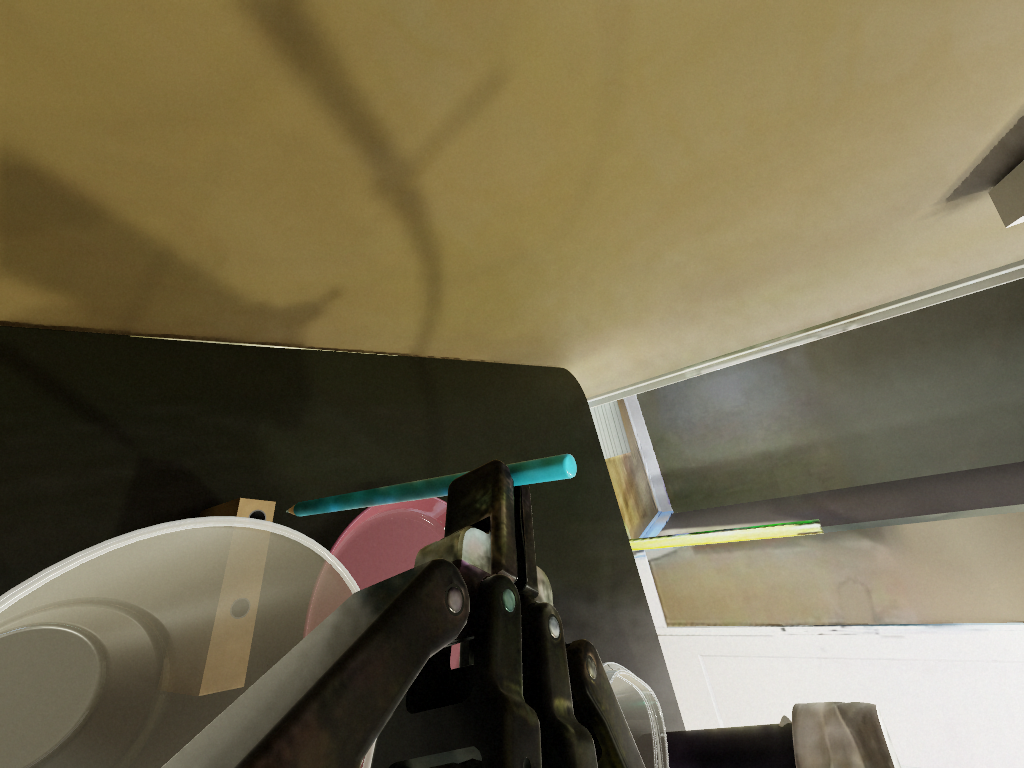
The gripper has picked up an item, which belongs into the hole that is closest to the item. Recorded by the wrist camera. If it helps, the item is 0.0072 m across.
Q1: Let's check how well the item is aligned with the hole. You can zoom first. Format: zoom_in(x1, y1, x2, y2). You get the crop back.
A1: zoom_in(220, 480, 330, 590)
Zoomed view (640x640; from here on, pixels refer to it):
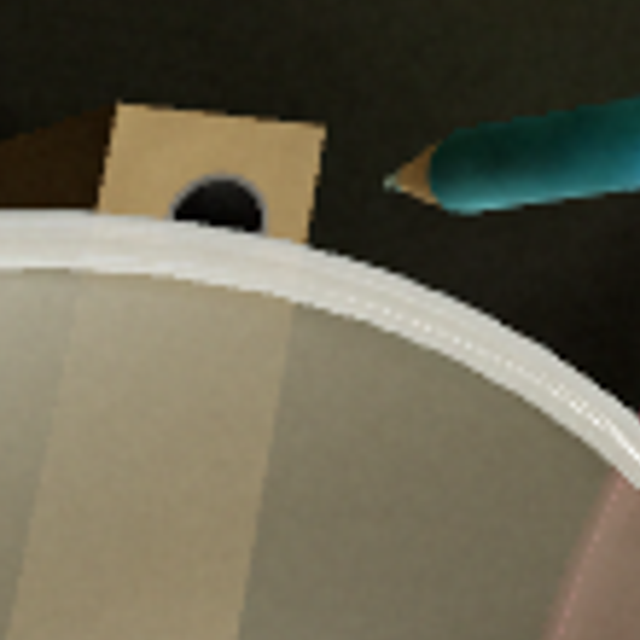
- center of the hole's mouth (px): (217, 224)
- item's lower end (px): (388, 182)
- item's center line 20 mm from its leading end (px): (499, 164)
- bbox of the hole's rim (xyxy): [171, 179, 261, 269]
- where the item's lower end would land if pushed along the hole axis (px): (275, 214)
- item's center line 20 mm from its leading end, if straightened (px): (513, 147)
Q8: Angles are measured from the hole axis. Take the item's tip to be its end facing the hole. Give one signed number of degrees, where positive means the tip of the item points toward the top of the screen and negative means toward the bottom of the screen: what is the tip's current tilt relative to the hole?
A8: 3
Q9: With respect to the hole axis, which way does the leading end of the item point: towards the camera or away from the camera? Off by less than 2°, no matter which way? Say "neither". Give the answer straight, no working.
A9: away
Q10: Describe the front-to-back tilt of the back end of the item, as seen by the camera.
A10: Leaning toward the camera
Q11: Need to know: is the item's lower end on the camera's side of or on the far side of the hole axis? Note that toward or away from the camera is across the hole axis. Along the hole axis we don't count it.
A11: far side
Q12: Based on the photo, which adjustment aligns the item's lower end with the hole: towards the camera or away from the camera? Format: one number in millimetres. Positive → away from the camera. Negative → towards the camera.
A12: -5.3
